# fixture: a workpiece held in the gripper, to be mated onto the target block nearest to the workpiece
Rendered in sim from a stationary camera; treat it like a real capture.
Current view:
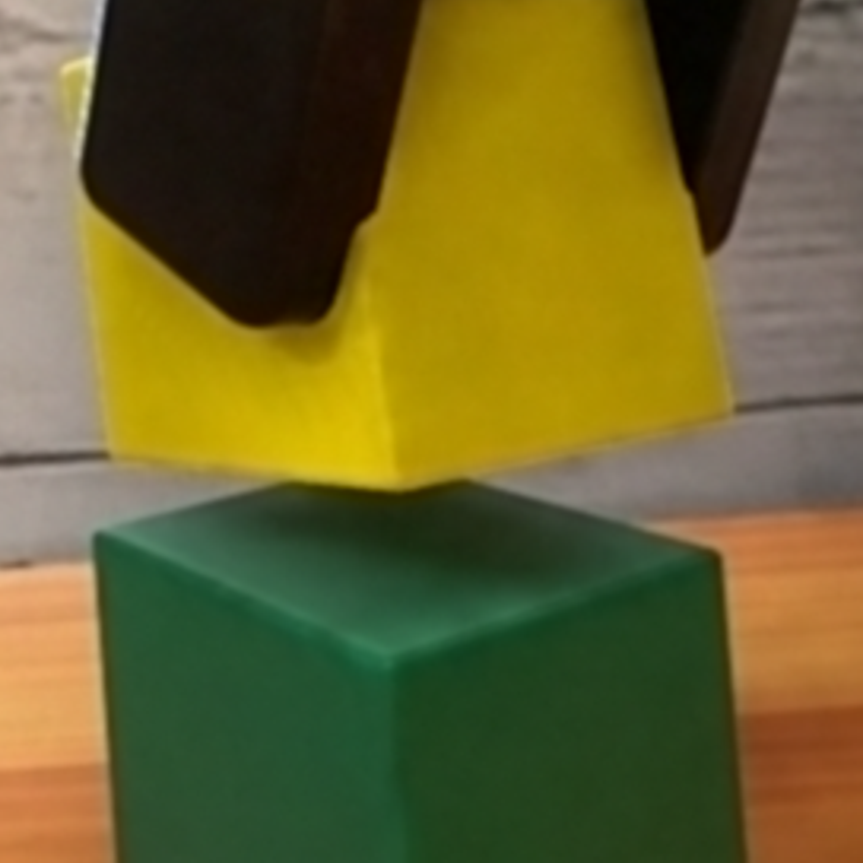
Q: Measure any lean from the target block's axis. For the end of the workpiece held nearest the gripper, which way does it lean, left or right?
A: left
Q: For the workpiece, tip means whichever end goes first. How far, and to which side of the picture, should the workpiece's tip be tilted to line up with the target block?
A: 4° to the left
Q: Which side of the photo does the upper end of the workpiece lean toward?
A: The left.
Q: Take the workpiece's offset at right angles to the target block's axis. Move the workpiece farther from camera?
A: No
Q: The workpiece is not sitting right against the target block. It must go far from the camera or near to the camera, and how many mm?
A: Near to the camera, by 1 mm.
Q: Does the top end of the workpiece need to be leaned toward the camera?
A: Yes
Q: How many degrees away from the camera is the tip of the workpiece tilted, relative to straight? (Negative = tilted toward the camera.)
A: -8°
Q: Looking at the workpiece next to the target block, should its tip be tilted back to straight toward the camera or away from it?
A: Its tip should be tilted back away from the camera.
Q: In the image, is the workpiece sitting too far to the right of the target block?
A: Yes
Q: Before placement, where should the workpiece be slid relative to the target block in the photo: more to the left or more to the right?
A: It should be slid more to the left.
